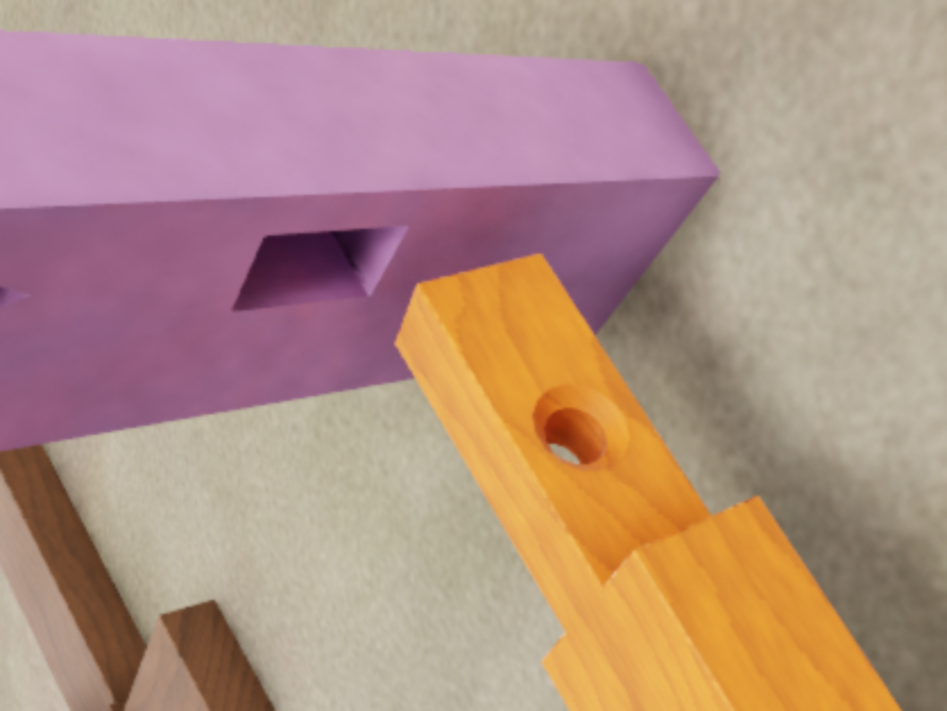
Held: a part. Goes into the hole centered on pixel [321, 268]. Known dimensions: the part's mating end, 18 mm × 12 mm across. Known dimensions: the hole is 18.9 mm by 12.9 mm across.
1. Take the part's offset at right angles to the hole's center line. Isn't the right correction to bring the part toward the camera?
Yes
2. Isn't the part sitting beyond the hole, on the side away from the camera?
Yes
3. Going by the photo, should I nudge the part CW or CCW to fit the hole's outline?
Nudge it 10° CW.
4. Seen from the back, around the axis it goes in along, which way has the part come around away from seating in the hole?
Counterclockwise
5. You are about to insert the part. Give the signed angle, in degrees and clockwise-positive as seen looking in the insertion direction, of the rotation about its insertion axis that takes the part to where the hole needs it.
+10°
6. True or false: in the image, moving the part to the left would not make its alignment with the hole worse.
True
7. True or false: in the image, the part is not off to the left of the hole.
True
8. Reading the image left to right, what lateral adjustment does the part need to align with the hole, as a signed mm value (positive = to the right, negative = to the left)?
-13.3 mm
